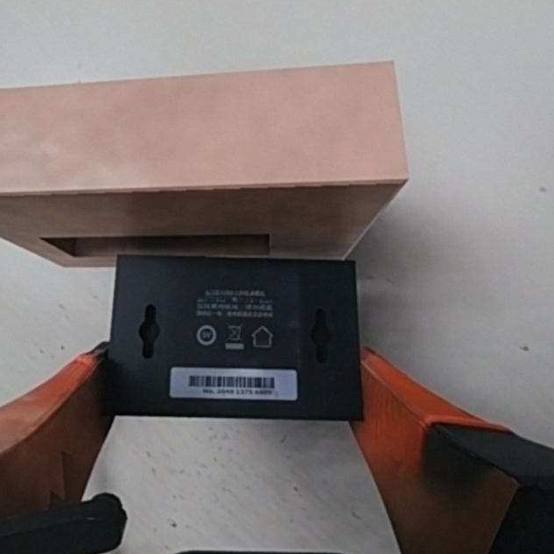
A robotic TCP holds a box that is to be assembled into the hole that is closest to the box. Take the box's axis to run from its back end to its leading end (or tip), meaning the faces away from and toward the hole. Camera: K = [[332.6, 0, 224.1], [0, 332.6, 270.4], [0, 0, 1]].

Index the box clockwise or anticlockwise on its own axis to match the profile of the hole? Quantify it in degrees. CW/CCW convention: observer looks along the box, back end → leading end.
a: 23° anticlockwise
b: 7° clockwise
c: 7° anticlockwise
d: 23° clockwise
c
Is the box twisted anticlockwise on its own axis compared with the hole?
no
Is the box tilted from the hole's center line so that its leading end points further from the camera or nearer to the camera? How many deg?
nearer, 4°
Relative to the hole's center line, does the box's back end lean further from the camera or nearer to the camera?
further
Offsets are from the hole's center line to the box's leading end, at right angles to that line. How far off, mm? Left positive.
-28.5 mm
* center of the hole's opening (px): (160, 247)
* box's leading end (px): (235, 264)
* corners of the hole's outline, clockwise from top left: (38, 237), (271, 233), (269, 255), (74, 257)
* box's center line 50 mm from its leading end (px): (232, 404)
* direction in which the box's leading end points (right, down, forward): [0.02, -0.98, 0.19]
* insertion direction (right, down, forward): [0.02, -0.97, 0.26]
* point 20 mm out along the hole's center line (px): (156, 299)
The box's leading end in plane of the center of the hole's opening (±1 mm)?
no
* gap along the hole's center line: 5.8 mm
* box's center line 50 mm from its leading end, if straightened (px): (232, 406)
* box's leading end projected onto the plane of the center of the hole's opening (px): (235, 249)
